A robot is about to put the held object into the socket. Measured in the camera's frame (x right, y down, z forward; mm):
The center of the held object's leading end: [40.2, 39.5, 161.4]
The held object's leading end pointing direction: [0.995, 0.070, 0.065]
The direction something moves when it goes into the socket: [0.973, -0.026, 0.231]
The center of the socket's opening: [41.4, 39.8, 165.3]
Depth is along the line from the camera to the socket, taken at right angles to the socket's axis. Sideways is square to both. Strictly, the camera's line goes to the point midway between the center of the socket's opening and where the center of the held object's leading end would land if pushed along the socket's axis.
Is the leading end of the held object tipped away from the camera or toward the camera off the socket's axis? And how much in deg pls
8° toward
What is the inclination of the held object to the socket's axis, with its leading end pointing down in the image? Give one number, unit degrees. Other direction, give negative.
8
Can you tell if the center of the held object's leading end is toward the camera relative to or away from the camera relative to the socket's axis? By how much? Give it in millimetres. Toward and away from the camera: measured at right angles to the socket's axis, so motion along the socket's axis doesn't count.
3 mm toward
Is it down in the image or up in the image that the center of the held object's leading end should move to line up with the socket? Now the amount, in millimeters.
1 mm up
